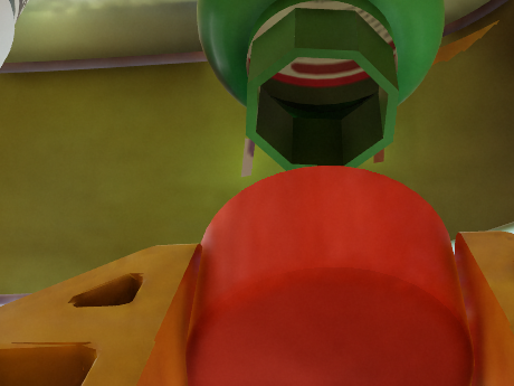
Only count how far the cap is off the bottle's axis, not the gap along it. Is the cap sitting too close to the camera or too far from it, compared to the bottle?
Too close
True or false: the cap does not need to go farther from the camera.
False
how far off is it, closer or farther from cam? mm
closer, 2 mm
